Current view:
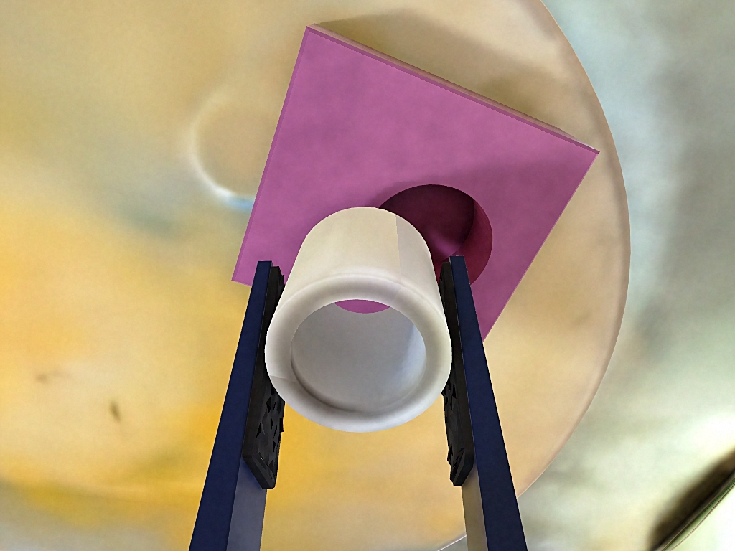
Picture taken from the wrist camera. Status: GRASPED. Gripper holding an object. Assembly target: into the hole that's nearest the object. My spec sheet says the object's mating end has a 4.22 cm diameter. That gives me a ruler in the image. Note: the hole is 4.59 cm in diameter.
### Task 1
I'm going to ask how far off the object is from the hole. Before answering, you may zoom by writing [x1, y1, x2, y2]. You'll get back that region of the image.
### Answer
[140, 80, 580, 520]
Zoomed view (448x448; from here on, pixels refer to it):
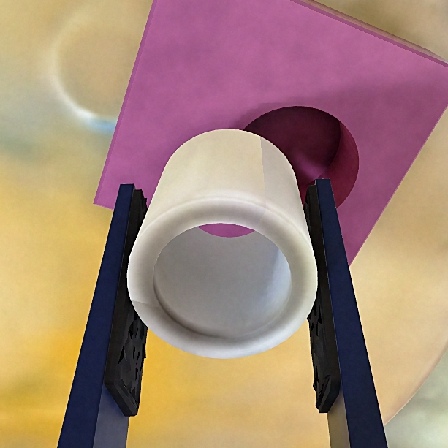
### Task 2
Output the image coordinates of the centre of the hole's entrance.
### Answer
x=292, y=170
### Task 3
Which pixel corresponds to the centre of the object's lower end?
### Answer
x=228, y=194
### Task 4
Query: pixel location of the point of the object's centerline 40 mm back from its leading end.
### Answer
x=223, y=266
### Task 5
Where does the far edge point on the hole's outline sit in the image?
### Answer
x=301, y=225
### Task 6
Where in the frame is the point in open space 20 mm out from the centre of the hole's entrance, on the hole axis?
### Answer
x=301, y=197
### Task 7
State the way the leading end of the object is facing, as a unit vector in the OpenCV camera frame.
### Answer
[0.02, -0.43, 0.90]
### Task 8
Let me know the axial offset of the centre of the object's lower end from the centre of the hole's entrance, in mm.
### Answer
20 mm
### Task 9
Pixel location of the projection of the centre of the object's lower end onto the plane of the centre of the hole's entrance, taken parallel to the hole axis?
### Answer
x=227, y=166
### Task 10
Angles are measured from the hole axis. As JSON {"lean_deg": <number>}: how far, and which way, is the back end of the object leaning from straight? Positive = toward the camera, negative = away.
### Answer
{"lean_deg": 4}
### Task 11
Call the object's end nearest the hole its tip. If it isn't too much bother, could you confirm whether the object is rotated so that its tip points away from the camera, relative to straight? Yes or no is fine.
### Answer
Yes
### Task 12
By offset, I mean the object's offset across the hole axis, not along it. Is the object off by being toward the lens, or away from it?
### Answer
Toward the lens, 6 mm.
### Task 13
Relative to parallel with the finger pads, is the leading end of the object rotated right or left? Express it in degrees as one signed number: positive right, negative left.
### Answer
0
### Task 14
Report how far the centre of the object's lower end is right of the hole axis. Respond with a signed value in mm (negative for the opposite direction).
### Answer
-22
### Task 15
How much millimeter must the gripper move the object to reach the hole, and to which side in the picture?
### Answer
22 mm to the right
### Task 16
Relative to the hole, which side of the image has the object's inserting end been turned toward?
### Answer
Right
